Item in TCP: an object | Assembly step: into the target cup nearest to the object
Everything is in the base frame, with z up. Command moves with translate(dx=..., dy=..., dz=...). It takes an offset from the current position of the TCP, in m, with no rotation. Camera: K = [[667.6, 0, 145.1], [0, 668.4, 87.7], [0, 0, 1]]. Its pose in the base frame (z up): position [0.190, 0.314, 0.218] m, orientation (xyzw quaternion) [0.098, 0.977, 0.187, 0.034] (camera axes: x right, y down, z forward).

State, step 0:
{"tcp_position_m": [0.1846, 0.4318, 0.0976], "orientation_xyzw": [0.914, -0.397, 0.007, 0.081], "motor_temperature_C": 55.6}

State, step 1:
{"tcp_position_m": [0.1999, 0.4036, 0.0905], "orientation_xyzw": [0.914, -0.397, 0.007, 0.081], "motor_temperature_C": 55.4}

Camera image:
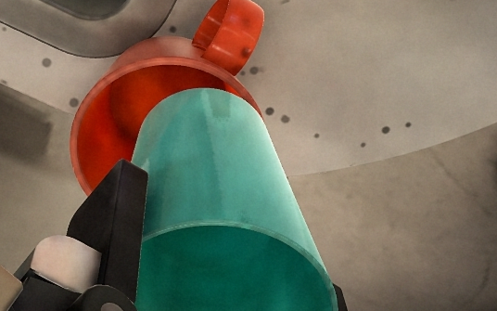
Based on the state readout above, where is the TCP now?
[0.1999, 0.4036, 0.0905]
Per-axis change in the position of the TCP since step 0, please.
[0.0153, -0.0282, -0.0071]
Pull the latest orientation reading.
[0.914, -0.397, 0.007, 0.081]
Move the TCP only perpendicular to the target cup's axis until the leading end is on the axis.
translate(dx=0.0105, dy=0.0030, dz=0.0000)
